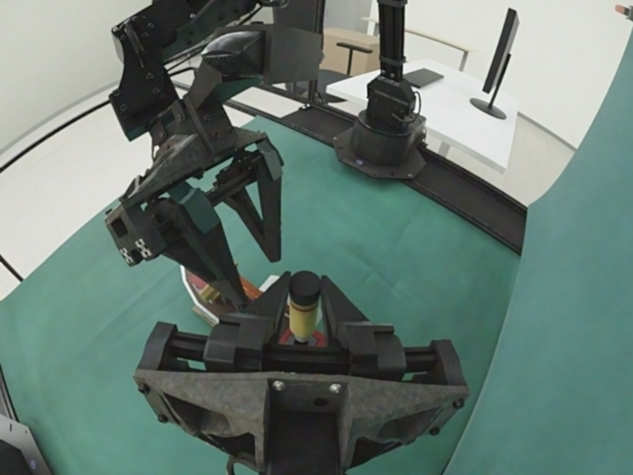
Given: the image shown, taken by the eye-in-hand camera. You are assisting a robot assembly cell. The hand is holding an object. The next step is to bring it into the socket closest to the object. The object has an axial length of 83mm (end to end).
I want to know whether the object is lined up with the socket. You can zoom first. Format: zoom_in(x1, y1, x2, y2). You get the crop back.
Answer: zoom_in(260, 290, 360, 390)
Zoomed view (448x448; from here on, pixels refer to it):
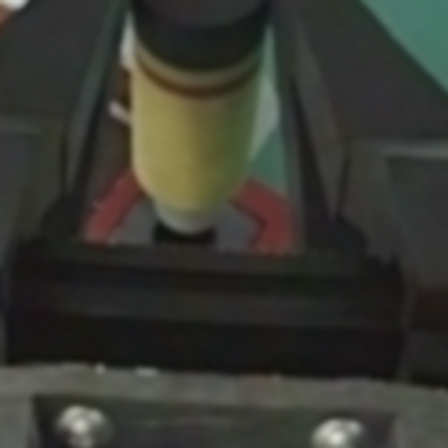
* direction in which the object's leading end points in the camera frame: [-0.06, 0.72, 0.69]
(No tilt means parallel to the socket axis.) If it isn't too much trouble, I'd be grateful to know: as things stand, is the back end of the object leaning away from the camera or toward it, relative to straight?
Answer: Away
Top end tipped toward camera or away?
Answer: away
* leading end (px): (189, 207)
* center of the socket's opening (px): (184, 238)
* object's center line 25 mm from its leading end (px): (192, 150)
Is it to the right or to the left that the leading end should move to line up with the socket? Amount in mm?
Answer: 0 mm
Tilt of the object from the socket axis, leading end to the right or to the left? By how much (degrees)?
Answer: right, 1°
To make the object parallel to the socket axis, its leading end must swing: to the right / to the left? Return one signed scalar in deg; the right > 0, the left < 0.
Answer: -1
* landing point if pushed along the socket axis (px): (185, 247)
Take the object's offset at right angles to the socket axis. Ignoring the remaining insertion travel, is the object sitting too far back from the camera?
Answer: No.
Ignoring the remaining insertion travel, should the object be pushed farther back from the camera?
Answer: Yes.
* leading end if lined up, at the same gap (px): (188, 197)
